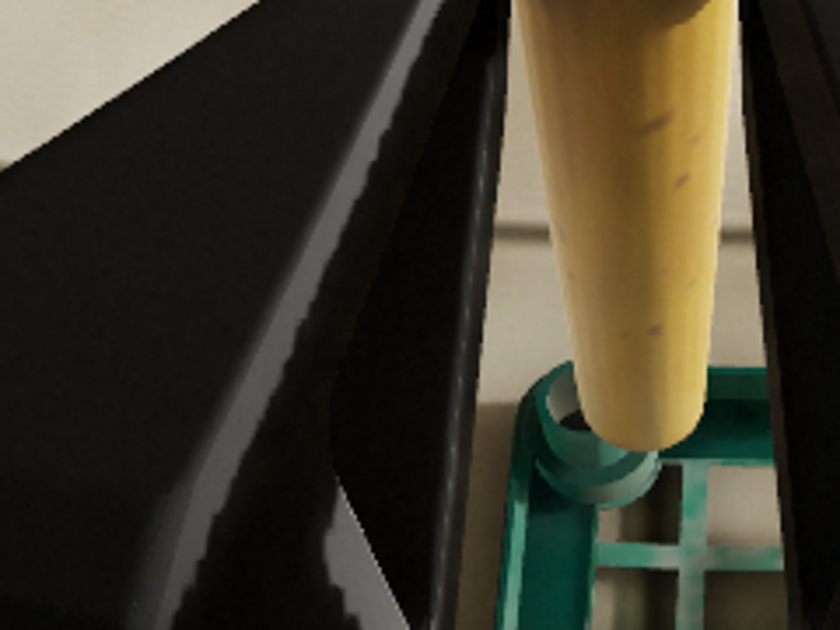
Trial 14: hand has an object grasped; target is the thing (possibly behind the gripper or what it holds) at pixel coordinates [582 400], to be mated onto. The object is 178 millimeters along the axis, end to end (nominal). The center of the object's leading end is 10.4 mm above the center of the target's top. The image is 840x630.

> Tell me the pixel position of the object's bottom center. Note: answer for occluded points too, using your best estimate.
(642, 397)
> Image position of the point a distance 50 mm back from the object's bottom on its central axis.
(637, 298)
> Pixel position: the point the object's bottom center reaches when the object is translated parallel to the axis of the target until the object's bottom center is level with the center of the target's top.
(643, 412)
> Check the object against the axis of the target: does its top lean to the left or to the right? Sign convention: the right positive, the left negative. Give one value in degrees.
1
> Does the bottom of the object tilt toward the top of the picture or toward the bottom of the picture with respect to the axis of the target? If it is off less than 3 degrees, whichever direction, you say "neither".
neither
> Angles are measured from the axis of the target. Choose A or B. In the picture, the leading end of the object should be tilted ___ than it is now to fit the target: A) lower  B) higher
B
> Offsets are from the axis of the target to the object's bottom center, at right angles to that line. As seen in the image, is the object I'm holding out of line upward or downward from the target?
downward
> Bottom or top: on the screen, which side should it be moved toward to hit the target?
top
